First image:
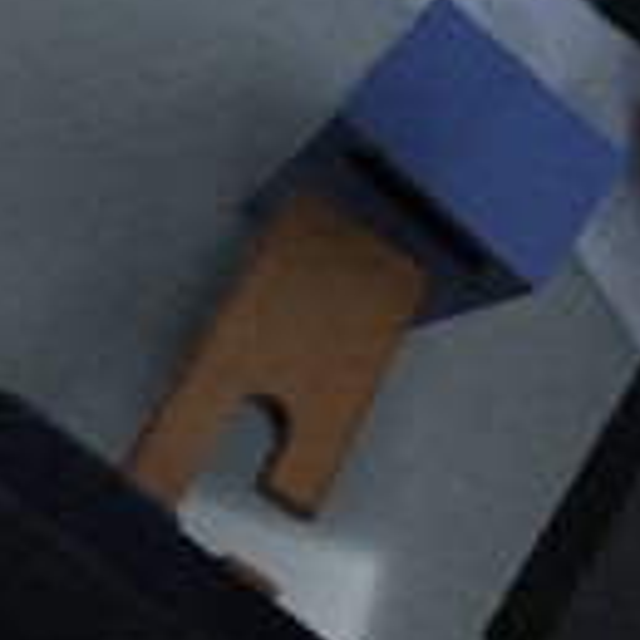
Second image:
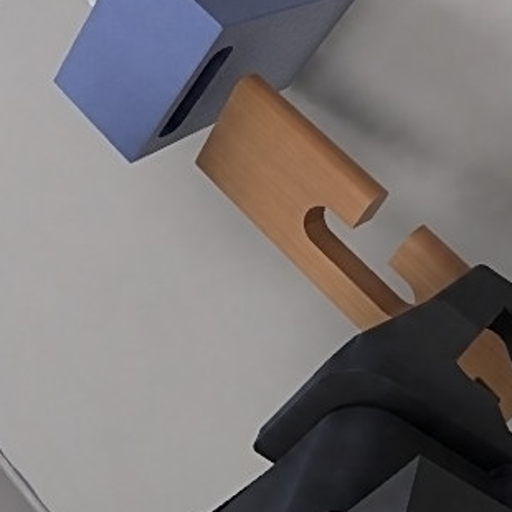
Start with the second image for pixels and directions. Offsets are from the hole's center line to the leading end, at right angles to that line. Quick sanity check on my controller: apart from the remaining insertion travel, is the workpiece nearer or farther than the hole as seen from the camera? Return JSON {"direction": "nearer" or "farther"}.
{"direction": "farther"}
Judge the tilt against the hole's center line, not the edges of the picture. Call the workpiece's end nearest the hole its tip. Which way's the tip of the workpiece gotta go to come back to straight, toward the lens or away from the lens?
Toward
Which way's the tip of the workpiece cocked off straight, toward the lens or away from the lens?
Away
